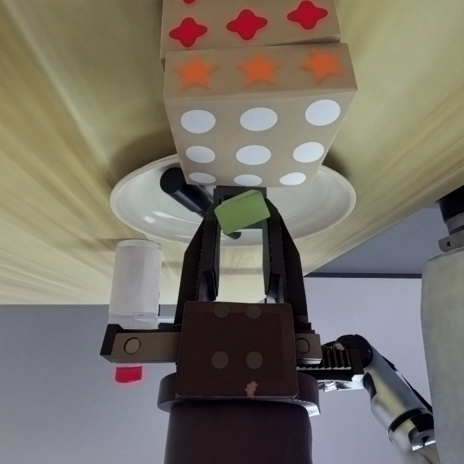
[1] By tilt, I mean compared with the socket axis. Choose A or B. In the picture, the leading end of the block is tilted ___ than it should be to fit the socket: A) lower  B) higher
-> B
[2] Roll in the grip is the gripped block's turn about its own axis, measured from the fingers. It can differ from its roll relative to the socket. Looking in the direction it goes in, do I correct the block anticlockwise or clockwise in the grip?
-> clockwise
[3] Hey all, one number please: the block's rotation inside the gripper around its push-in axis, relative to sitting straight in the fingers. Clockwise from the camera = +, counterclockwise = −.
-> -22°
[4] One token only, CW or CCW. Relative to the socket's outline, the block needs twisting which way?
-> CW
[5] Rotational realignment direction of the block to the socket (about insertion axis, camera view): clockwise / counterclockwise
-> clockwise
